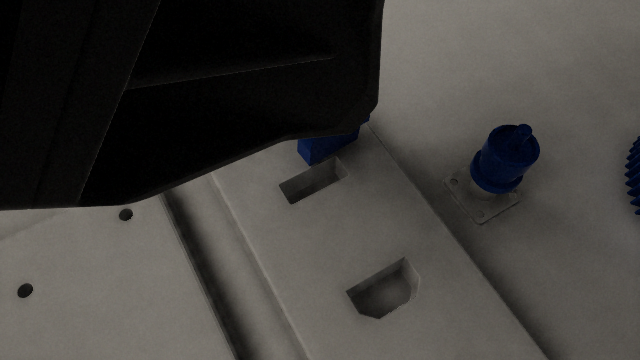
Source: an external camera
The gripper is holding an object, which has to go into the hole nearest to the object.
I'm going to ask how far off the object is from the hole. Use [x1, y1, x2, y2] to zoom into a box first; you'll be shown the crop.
[220, 70, 410, 260]
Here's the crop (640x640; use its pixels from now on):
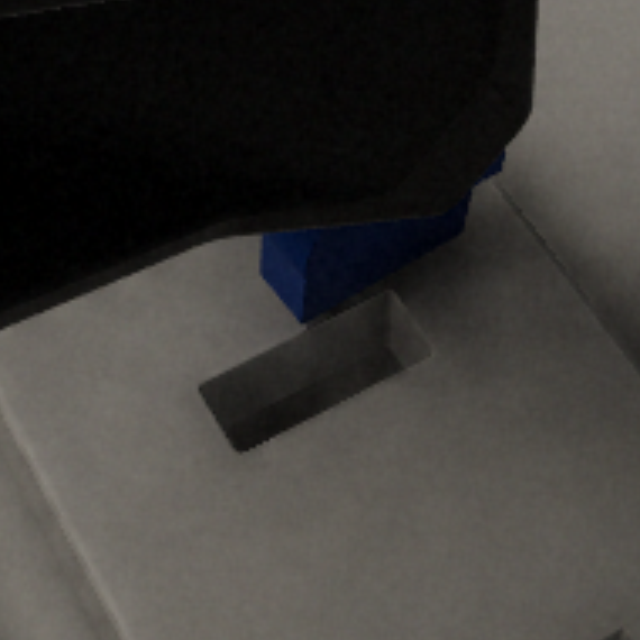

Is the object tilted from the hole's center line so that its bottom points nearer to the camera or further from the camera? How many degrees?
2.9 degrees nearer
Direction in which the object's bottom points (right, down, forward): [-0.07, 0.51, 0.86]

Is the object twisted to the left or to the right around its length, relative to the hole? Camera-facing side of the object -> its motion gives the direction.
Right

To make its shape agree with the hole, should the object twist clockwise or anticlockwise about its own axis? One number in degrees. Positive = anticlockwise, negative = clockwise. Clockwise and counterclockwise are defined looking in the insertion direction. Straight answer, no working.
-5.9

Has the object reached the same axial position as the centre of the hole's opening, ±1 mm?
Yes

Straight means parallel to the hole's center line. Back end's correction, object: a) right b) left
b

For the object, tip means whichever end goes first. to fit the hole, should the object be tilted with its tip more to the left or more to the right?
right
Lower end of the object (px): (362, 252)
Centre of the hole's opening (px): (317, 369)
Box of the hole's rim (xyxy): [196, 287, 436, 455]

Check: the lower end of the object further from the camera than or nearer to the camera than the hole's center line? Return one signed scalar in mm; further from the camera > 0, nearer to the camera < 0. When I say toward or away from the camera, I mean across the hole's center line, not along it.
+11

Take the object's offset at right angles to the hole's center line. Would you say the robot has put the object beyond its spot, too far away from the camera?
Yes
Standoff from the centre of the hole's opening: 1 mm
